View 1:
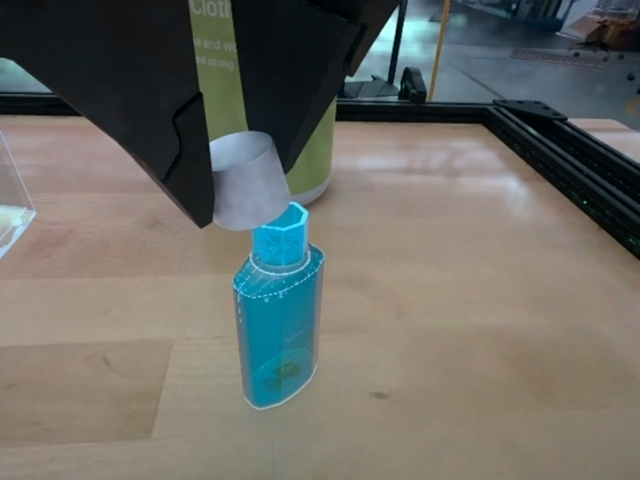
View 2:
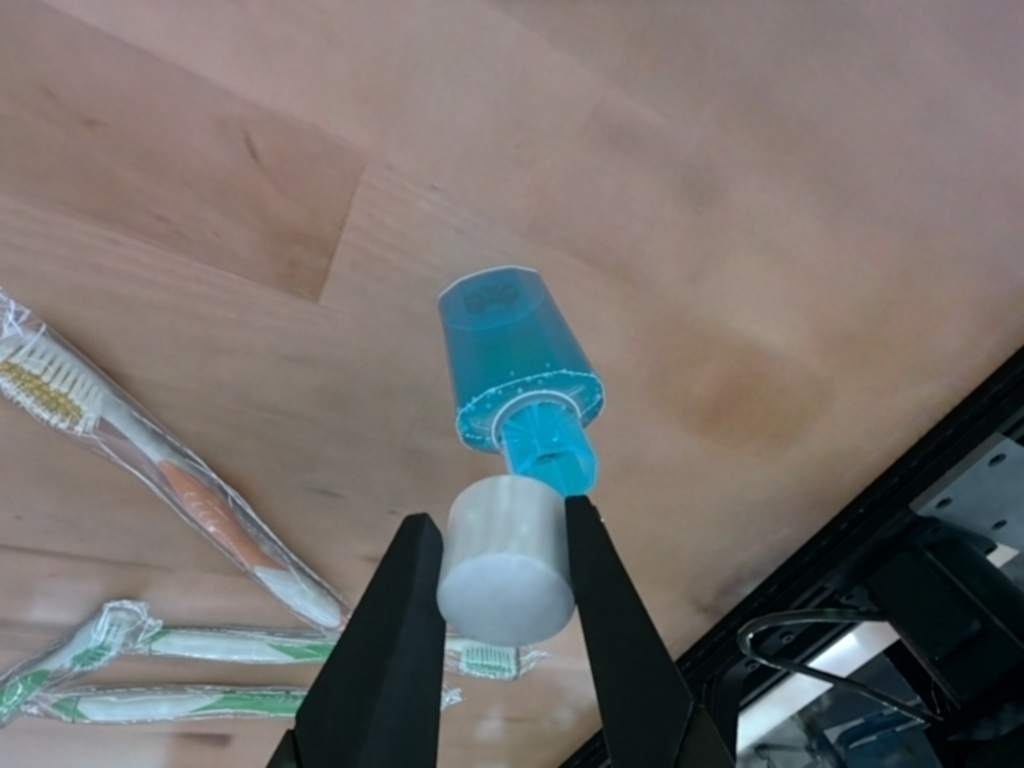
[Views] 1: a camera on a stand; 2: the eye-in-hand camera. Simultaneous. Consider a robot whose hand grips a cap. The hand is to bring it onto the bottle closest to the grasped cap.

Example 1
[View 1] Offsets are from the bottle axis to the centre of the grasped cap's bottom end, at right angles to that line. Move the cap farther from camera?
Yes

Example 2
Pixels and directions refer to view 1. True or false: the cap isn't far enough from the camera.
True

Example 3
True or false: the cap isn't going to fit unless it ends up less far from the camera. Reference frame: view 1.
False

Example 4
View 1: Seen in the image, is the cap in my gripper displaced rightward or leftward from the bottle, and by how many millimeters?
Leftward, 8.2 mm

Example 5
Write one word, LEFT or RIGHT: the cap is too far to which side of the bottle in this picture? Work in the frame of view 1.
LEFT

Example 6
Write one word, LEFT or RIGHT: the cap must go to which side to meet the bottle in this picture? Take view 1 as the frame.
RIGHT

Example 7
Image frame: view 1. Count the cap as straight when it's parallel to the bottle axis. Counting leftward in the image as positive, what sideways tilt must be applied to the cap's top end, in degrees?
-14°
